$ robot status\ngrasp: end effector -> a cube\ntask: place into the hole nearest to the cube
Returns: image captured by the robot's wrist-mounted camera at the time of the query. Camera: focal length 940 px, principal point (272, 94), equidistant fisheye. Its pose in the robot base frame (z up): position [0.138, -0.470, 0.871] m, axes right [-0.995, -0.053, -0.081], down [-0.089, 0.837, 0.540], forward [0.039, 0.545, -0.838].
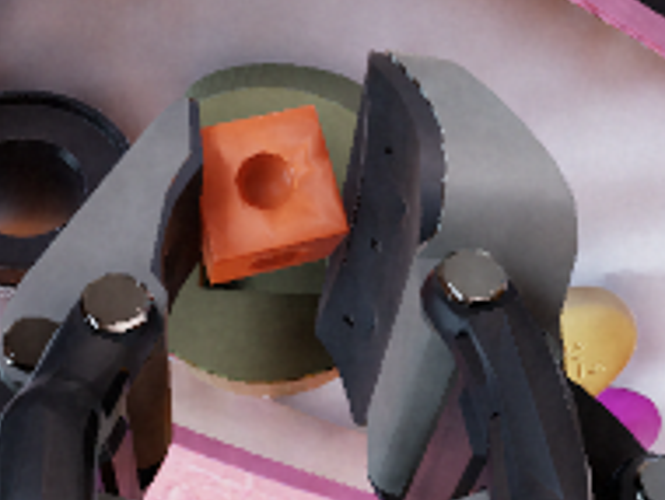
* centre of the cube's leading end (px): (255, 213)
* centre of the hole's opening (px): (265, 228)
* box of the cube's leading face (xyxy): [182, 144, 329, 284]
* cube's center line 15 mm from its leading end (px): (263, 189)
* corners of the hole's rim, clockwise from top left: (205, 164), (331, 169), (328, 294), (197, 288)
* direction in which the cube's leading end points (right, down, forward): [-0.10, 0.35, 0.93]
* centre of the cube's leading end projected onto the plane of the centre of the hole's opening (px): (257, 239)
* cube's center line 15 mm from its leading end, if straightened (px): (253, 186)
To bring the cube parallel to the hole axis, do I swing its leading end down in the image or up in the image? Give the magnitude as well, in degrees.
down, 1.8 deg
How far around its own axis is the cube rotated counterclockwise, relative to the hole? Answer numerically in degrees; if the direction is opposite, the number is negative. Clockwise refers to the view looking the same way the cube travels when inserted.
16.8
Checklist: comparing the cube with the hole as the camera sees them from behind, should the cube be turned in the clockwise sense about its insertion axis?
Yes
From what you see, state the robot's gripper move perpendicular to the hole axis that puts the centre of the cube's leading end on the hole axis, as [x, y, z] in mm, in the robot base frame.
[-1.3, -1.3, -1.9]
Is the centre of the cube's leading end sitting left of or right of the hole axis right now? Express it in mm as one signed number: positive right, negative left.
-1.5
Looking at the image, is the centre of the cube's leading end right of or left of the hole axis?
left
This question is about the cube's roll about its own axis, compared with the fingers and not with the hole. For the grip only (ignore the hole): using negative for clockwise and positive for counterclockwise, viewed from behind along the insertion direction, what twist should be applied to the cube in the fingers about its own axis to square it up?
-14.5°
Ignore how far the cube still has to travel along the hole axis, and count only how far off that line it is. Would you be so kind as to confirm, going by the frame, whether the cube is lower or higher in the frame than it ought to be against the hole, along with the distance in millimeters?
Lower, 2.2 mm
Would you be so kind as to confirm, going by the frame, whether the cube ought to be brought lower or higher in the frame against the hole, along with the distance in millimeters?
Higher, 2.2 mm
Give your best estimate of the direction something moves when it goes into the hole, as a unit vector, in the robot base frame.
[0.00, 0.82, -0.57]
